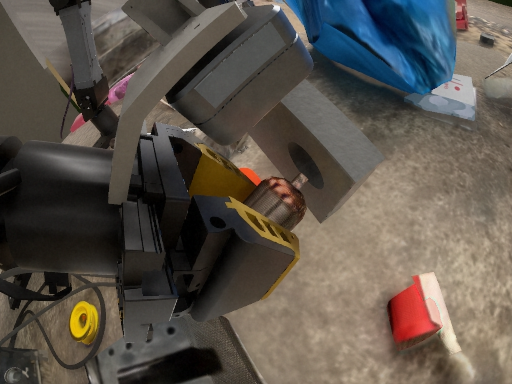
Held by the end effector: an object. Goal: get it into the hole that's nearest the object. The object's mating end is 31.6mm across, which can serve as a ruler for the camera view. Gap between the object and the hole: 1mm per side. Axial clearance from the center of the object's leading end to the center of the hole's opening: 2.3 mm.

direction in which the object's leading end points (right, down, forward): [0.66, -0.73, -0.19]
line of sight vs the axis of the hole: 72°
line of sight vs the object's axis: 90°
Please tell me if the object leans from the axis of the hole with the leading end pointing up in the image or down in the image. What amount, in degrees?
up, 12°
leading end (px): [304, 175]
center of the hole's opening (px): [305, 165]
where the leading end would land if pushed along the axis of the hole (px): [307, 173]
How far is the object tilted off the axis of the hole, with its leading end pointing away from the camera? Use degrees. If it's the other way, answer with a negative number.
-16
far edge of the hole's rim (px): [298, 170]
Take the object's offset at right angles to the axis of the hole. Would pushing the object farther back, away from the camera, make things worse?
Yes
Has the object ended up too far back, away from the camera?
Yes
